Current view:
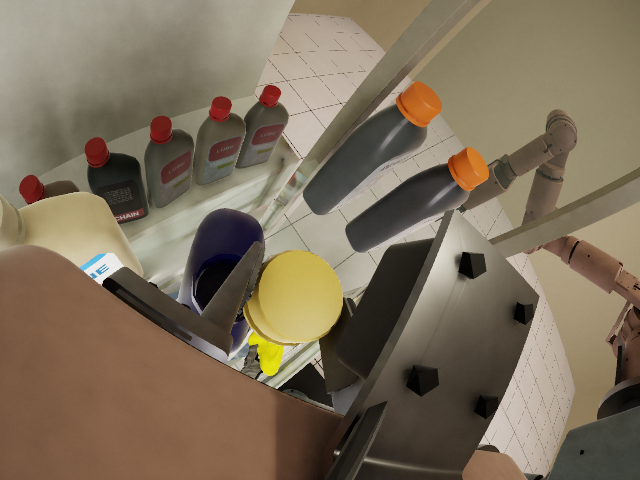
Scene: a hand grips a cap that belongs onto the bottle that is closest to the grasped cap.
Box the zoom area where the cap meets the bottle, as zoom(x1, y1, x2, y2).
zoom(150, 150, 430, 430)
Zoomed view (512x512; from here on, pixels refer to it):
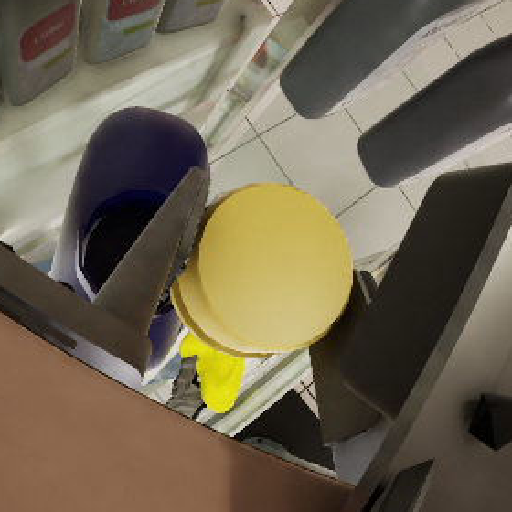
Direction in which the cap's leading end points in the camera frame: [-0.43, 0.34, 0.84]
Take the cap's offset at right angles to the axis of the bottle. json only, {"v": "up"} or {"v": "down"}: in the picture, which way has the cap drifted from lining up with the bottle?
{"v": "down"}
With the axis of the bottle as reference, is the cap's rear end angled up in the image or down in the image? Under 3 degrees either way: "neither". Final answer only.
neither
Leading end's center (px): (246,278)
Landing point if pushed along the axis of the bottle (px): (234,283)
